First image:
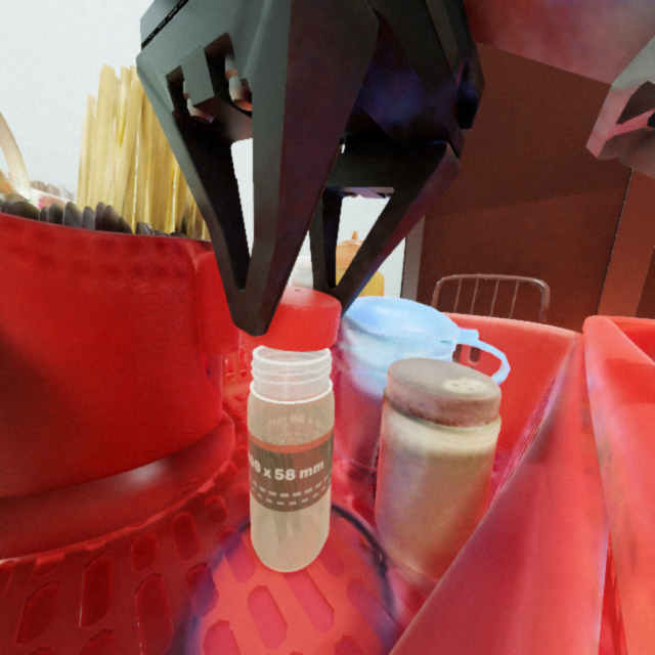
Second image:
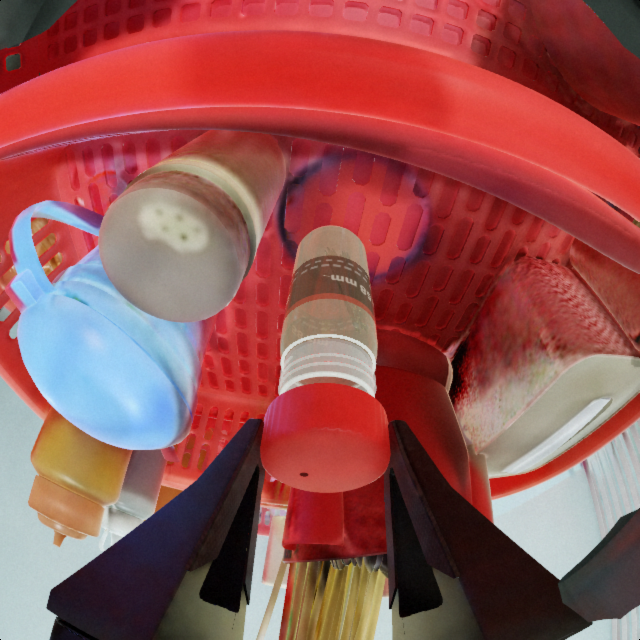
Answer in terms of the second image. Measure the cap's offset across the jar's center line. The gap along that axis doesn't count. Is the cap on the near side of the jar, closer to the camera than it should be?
No
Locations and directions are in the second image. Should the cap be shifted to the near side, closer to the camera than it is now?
Yes
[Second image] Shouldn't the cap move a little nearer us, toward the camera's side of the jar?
Yes
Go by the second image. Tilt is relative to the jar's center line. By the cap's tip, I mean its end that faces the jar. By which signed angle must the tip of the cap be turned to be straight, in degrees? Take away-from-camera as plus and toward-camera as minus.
-11.2°
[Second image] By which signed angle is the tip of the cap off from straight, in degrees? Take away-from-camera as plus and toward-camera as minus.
+11.2°
